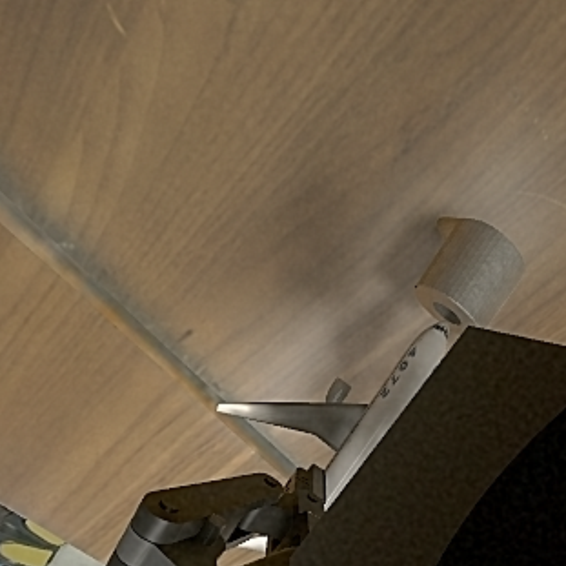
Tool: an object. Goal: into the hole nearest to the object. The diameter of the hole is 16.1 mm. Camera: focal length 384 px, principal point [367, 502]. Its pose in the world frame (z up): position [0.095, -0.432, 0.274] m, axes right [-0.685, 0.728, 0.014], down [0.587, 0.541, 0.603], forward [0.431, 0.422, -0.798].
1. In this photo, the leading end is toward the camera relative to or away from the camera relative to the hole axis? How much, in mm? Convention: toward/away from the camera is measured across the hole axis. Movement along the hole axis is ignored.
Unclear from this view: probably between 3.0 mm toward and 10.0 mm away. I'd look again from closer, or from another side.
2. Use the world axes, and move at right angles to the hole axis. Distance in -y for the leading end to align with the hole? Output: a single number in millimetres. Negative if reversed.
1.9
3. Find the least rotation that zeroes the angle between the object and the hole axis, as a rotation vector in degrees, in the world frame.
[0, 2, 1]
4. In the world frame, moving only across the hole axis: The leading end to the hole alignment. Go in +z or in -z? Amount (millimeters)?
Unclear from this view: somewhere between 2.0 mm -z and 8.0 mm +z. I'd look again from closer, or from another side.
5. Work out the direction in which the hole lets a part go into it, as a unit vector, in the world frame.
[-0.95, -0.10, -0.31]
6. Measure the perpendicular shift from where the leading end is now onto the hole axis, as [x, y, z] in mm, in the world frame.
[0.3, -1.9, -0.3]
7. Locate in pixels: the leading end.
[446, 321]
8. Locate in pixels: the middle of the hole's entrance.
[446, 314]
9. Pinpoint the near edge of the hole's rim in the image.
[450, 309]
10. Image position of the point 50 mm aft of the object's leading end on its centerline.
[384, 412]
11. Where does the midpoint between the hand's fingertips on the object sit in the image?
[326, 497]
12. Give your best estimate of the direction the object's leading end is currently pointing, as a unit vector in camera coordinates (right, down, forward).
[0.57, -0.80, -0.16]
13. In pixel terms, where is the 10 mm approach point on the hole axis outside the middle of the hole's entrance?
[433, 333]
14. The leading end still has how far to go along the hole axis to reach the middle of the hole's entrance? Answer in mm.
2.7 mm
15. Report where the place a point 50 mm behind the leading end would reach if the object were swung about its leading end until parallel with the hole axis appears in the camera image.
[384, 412]
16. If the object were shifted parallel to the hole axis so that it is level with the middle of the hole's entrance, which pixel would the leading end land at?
[450, 316]
